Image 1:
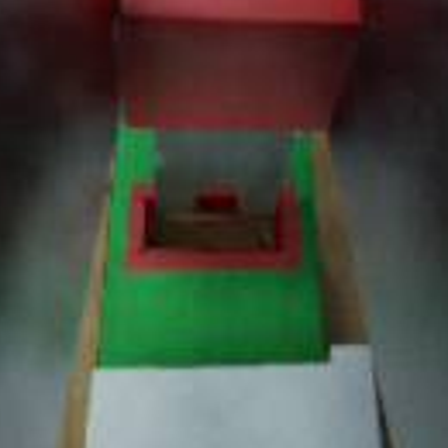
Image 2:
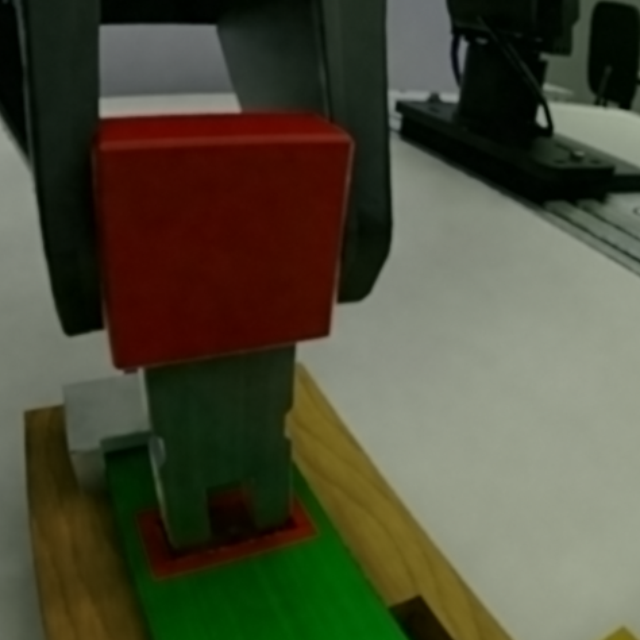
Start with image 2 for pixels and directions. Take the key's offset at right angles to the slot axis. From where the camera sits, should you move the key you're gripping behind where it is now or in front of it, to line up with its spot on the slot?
Behind
